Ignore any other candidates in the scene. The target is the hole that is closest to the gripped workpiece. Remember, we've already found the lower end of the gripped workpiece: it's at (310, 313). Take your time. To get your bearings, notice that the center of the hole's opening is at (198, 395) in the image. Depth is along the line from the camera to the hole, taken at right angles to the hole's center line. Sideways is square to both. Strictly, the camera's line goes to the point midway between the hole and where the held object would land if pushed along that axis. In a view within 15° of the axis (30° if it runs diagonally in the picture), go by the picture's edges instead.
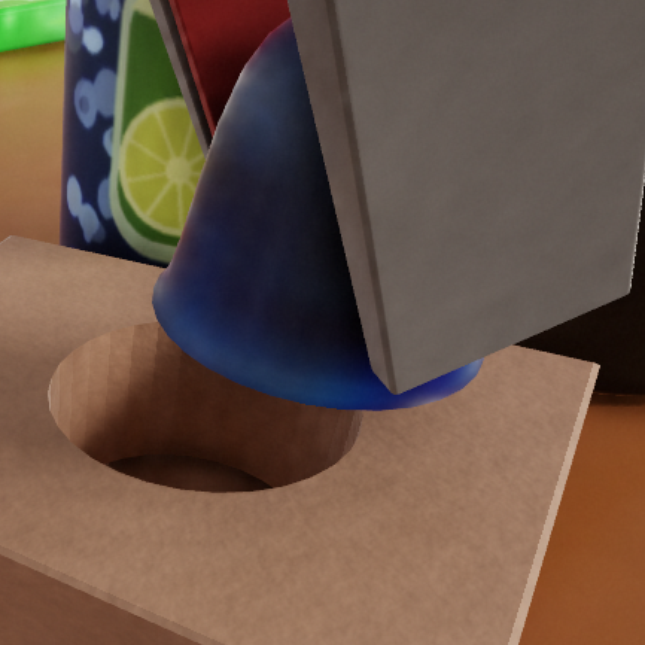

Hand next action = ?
Swing the gripped workpiece's tail end 5° to the left, pivoting on its lower end. Shift the gripped workpiece 12.8 mm to the left and 3.0 mm further from the camera. Then slide it straight in.

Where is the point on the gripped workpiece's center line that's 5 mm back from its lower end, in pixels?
(322, 281)

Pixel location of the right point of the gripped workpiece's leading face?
(484, 345)

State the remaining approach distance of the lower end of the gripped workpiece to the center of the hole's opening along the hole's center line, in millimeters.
17.6 mm
